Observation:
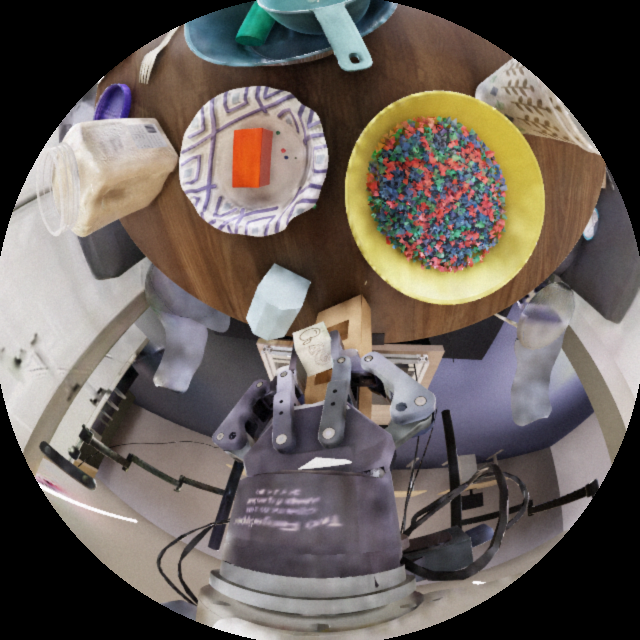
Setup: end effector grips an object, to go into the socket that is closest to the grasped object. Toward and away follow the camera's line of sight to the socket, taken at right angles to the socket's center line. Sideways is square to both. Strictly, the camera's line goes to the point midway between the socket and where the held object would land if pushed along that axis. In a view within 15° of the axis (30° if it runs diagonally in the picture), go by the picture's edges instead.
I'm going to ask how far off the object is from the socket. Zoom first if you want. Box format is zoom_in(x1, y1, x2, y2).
zoom_in(260, 330, 360, 430)
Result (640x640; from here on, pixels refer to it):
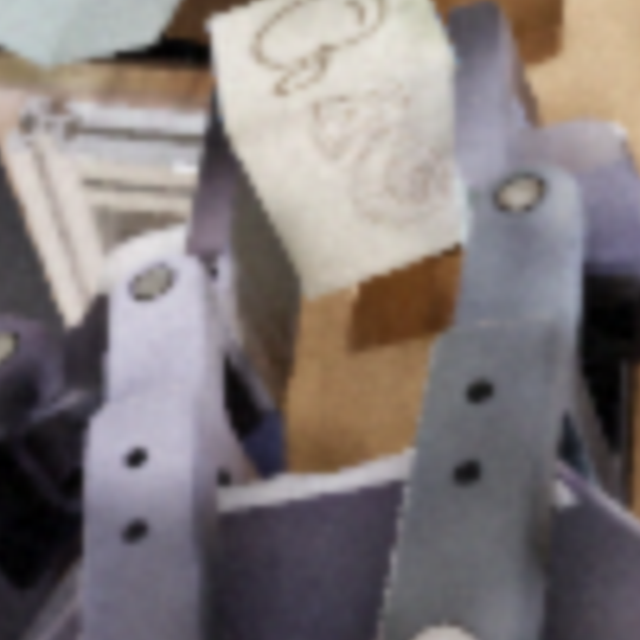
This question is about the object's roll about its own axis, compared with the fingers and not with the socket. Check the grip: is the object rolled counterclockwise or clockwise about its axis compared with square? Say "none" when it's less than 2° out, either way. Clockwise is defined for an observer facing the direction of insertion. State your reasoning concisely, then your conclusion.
Across its leading end, its midline runs from (294, 236) to (490, 161)
Square in the fingers, that would run from (293, 223) to (493, 174)
So it's rolled about 11° counterclockwise
=> counterclockwise
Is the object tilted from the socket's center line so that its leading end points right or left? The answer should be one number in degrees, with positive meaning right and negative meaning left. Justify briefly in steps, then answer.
Leading end at (392, 199)
20 mm back along its center line: (345, 89)
If it were straight, that would be at (311, 108)
The difference has a component of 37.9 px right
At about 7.51 px/mm, that's 37.9 / 7.51 = 5.0 mm
Its back end leans asin(5.0 / 20) = 14° that way, so its leading end points left
=> -14
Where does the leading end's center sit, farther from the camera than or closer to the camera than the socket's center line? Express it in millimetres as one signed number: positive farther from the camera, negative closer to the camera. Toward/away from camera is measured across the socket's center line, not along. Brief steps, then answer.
Leading end at (392, 199), socket at (449, 246)
Gap along the axis ≈ 11.7 mm
Pushed straight in, it lands at (435, 247)
Its miss has a component of 8.2 px farther from the camera
Scale that way ≈ 4.31 px/mm
Offset = 8.2 / 4.31 = 1.9 mm
=> 1.9
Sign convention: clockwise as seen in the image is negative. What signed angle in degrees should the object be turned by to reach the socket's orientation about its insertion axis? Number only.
-23
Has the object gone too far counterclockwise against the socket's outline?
Yes
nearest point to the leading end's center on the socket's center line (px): (405, 198)
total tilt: 15°
